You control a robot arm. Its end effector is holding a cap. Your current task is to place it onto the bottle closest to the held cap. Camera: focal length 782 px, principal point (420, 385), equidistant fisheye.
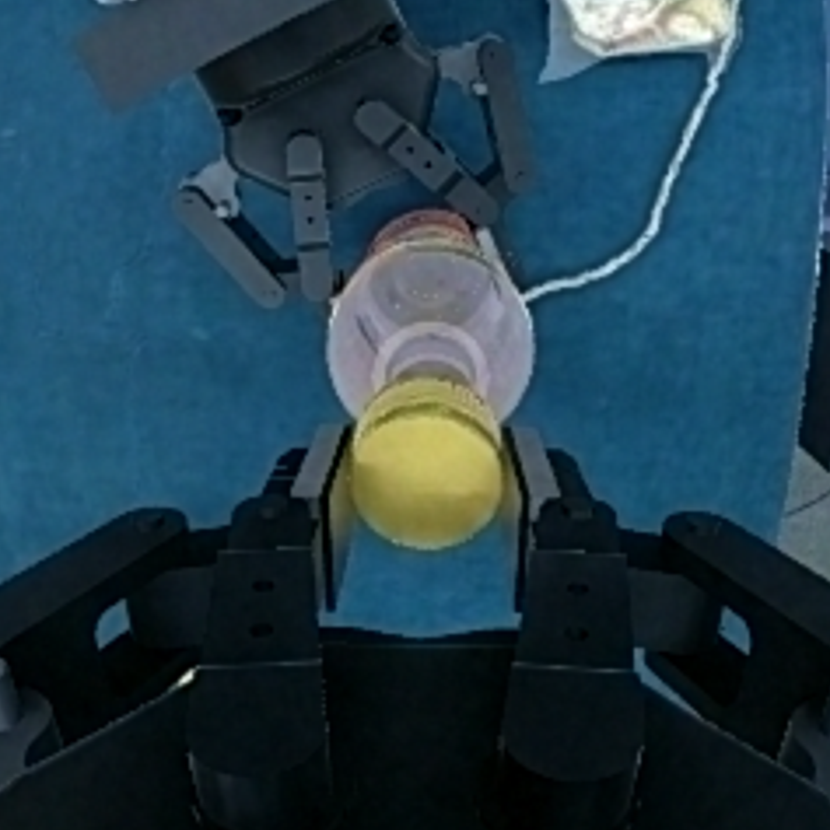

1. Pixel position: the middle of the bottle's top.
(430, 401)

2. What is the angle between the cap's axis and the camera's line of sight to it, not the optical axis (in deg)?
21.5°

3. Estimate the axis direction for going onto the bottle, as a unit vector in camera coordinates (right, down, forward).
[0.02, -0.29, 0.96]

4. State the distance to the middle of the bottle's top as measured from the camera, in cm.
19.9 cm

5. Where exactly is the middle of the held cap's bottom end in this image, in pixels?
(427, 443)

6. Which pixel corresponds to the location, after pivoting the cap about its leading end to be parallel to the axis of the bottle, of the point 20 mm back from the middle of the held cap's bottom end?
(426, 482)

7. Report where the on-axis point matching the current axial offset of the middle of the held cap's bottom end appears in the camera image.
(429, 453)

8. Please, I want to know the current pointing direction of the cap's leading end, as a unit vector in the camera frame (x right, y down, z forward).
[0.01, -0.30, 0.95]

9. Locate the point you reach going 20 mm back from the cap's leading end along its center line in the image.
(427, 482)

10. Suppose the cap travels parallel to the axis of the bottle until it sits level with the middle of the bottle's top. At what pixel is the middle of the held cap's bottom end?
(429, 392)

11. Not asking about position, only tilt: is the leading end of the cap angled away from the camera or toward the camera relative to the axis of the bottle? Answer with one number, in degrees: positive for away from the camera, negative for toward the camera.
-0.1

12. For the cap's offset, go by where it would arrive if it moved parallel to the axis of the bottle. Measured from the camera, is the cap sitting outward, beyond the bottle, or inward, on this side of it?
Inward

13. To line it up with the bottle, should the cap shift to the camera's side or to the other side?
the other side
